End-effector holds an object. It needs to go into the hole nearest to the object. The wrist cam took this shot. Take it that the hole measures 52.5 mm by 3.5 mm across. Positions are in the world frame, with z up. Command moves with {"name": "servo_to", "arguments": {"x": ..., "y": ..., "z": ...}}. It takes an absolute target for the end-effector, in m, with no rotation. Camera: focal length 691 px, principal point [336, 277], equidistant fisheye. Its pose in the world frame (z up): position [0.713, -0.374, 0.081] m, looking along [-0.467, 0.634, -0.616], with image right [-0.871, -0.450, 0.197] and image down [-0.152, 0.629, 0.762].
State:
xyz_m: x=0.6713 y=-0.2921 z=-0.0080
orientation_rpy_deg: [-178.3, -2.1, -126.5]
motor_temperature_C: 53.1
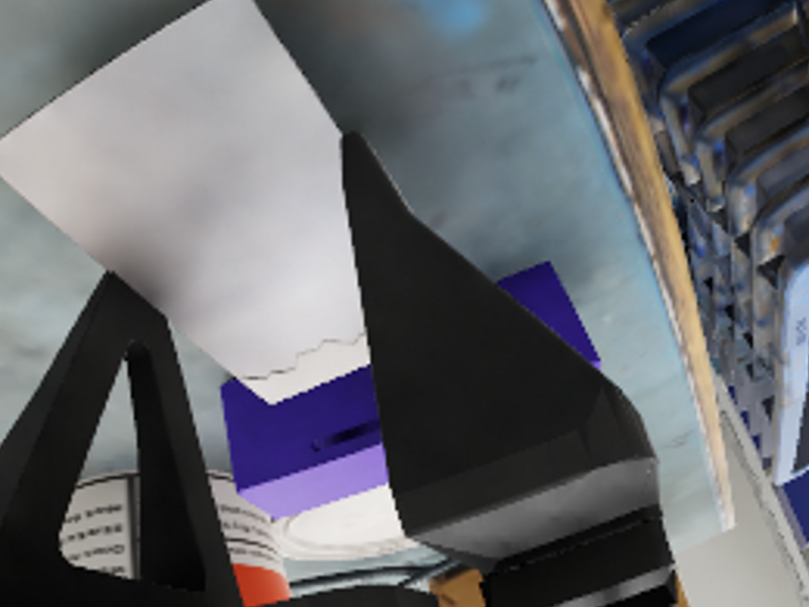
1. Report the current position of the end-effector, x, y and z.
x=0.6713 y=-0.2921 z=-0.0080

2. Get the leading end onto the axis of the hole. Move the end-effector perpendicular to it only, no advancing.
{"name": "servo_to", "arguments": {"x": 0.6709, "y": -0.2925, "z": -0.0084}}
